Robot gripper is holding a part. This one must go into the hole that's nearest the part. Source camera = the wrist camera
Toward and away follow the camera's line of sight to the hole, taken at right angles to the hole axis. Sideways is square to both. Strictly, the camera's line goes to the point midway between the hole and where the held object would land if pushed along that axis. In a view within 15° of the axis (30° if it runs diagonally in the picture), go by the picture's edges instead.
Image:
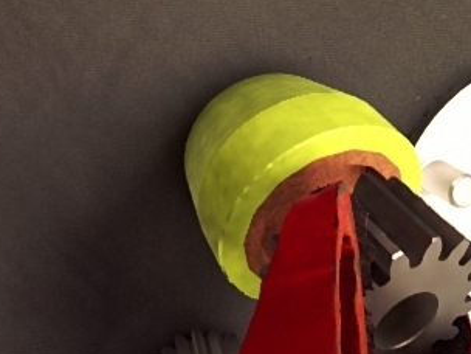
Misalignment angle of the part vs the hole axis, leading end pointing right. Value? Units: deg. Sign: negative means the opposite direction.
-2
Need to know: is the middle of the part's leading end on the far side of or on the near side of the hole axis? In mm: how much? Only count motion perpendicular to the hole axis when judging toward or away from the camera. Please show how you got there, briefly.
Leading end at [344, 250], hole at [328, 224]
Gap along the axis ≈ 28.1 mm
Pushed straight in, it lands at [291, 179]
Its miss has a component of 57.1 px to the near side
Scale that way ≈ 2.32 px/mm
Offset = 57.1 / 2.32 = 24.6 mm
Final answer: 24.6 mm to the near side
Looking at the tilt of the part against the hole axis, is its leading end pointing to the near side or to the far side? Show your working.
If it were straight, the part would be seen about 55° from end-on
It's seen about 50° from end-on
Its rear end leans 55 - 50 = 5° to the near side, so its leading end points to the far side
Final answer: Far side
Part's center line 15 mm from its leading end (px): [379, 291]
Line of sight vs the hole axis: 52°
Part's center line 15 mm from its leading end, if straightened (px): [379, 295]
